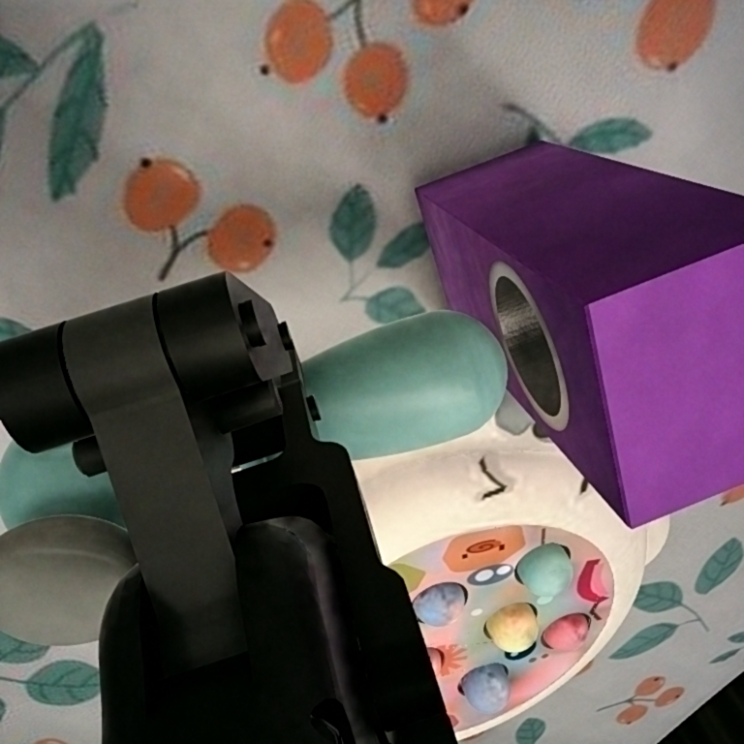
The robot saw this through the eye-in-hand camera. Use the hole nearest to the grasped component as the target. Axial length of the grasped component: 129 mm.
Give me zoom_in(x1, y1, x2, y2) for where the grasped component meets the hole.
zoom_in(170, 180, 590, 600)
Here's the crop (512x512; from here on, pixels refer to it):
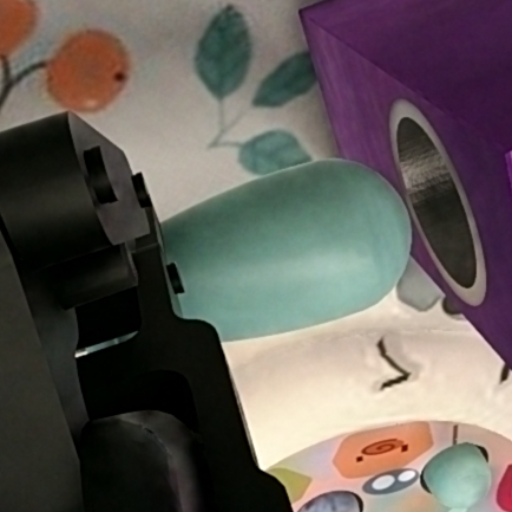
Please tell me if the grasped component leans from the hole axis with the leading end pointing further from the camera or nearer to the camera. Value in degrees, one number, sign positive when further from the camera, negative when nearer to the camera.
0
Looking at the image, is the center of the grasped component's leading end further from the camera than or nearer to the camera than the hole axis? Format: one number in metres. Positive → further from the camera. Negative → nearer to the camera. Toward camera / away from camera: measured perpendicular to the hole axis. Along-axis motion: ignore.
-0.0021
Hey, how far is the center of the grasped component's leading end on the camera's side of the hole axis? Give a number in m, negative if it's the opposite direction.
0.0021
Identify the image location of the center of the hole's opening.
(434, 203)
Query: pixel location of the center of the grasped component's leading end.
(406, 215)
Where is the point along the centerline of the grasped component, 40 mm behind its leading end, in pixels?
(223, 270)
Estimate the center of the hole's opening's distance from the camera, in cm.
19.0 cm
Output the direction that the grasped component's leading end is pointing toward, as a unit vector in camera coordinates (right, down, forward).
[0.96, -0.29, 0.04]
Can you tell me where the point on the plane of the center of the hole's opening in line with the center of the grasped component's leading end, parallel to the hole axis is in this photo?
(437, 203)
